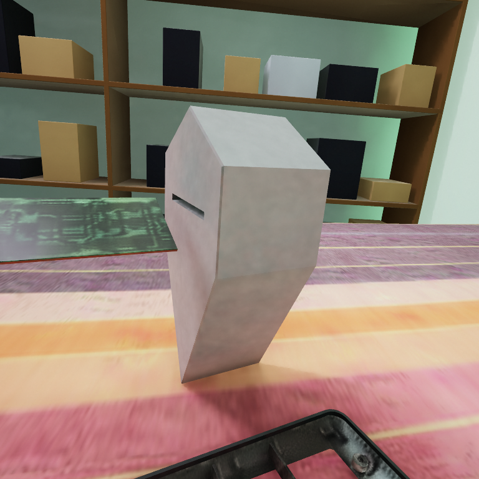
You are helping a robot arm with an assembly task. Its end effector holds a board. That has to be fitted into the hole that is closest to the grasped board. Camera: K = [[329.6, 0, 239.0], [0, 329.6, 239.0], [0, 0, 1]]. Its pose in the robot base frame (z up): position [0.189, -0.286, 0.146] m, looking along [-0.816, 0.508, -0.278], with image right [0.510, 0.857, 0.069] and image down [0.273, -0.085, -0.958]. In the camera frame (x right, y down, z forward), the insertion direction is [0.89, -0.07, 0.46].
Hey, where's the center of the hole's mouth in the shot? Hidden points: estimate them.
(186, 205)

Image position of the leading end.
(165, 221)

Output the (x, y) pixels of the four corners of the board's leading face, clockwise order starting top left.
(155, 197), (178, 249), (177, 251), (155, 199)

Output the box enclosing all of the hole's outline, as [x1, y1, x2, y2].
[172, 193, 204, 220]

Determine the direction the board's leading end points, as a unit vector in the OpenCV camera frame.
[0.90, -0.06, 0.44]

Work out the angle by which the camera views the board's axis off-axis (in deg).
77

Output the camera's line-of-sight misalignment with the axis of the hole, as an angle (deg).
71

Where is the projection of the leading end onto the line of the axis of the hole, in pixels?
(163, 205)

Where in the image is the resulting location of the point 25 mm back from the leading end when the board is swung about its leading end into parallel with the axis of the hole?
(101, 224)

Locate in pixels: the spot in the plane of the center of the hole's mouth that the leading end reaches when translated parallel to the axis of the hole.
(188, 220)

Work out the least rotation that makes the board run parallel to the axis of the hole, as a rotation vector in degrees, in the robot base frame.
[0, 0, 2]

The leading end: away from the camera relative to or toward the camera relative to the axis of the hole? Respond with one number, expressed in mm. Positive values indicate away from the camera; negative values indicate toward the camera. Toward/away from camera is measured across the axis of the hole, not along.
-2

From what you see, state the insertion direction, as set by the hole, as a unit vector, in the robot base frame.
[0.06, 1.00, 0.00]

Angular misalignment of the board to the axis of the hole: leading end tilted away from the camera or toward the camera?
toward

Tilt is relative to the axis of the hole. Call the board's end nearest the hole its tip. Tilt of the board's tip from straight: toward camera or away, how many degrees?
Toward, 2°

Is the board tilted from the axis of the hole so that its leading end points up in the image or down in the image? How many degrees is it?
0 deg

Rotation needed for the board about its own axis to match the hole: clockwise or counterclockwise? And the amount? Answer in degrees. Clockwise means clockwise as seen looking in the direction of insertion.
18 deg counterclockwise

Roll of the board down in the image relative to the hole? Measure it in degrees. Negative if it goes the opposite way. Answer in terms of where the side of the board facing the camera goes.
18

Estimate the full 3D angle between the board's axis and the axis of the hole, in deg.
2
